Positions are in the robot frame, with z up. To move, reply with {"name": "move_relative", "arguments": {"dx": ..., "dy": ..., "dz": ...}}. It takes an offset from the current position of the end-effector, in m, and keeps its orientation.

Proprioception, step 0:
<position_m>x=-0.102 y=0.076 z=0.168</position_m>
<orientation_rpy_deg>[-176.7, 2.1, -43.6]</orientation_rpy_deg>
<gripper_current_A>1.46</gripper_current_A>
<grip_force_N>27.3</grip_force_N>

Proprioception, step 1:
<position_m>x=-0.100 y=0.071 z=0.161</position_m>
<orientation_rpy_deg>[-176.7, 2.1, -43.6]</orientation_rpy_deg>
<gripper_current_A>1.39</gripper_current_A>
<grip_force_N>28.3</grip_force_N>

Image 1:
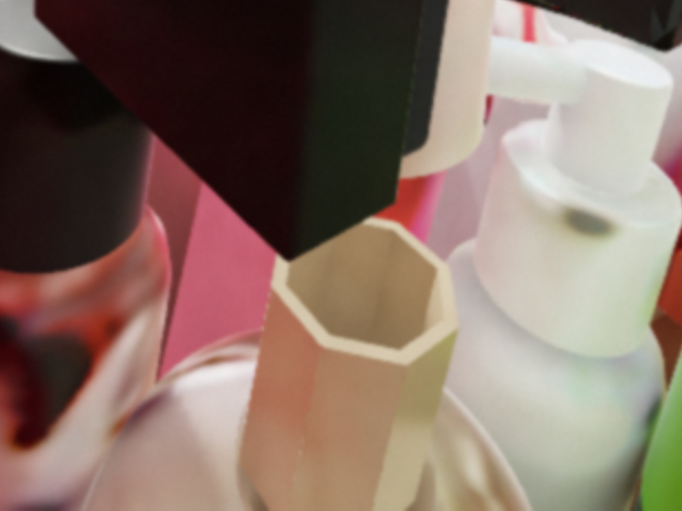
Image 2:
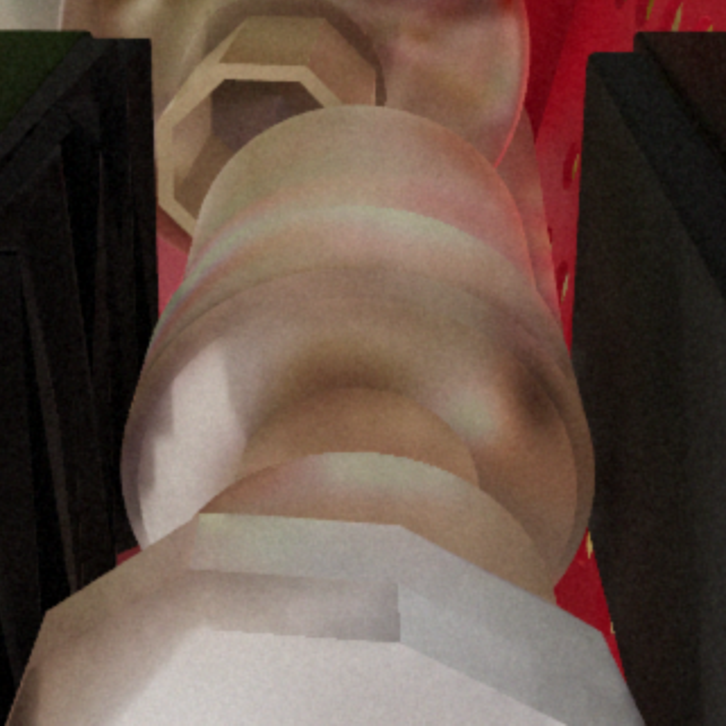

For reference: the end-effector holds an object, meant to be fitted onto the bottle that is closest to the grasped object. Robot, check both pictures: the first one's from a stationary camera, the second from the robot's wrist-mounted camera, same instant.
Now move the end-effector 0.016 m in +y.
{"name": "move_relative", "arguments": {"dx": 0.000, "dy": 0.016, "dz": 0.000}}
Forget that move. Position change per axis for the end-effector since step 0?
x=0.002 y=-0.005 z=-0.007
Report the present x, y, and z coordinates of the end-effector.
x=-0.100 y=0.071 z=0.161
